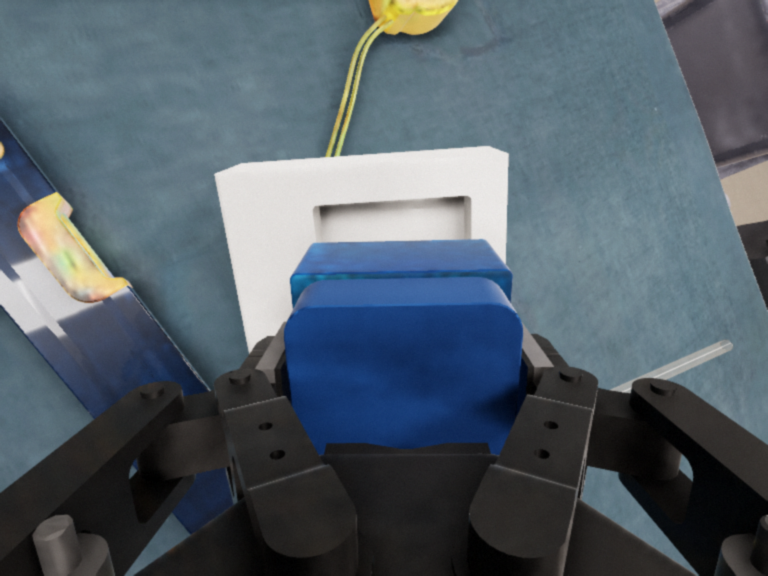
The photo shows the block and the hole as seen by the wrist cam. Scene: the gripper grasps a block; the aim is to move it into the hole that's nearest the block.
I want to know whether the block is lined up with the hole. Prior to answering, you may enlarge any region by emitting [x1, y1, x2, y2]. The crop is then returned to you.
[220, 100, 600, 480]
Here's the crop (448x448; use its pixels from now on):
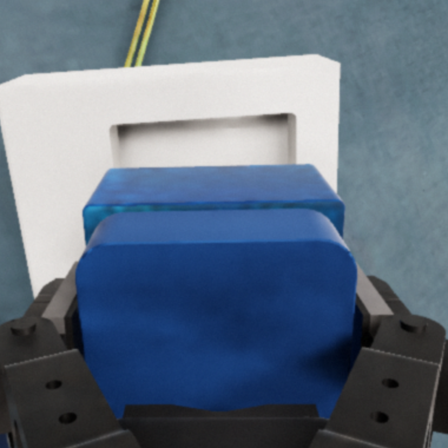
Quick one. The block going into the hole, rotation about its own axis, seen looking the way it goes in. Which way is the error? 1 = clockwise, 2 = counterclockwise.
1
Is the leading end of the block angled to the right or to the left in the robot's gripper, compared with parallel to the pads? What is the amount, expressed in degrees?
0°
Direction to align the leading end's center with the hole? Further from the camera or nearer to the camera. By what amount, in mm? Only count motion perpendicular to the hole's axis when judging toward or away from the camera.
9 mm nearer
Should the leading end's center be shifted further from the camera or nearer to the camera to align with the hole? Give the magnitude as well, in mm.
9 mm nearer
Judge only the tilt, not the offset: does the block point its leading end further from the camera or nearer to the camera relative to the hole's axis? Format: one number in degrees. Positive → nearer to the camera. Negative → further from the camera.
-1
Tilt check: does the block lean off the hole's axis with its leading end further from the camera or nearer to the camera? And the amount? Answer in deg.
1° further
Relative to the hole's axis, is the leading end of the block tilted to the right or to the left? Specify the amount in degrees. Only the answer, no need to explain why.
1° right
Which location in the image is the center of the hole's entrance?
(207, 207)
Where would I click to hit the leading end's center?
(212, 263)
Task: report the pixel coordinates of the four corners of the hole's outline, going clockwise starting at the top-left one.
(108, 124), (296, 112), (296, 281), (128, 291)
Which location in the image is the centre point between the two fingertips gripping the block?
(213, 293)
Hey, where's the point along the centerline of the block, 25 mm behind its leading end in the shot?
(213, 301)
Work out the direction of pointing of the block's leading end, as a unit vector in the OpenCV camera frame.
[0.01, -0.34, 0.94]
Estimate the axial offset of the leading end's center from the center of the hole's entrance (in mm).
28
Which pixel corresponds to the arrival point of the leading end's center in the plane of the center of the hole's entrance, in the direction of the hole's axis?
(209, 229)
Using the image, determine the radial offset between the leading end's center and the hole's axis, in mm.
9
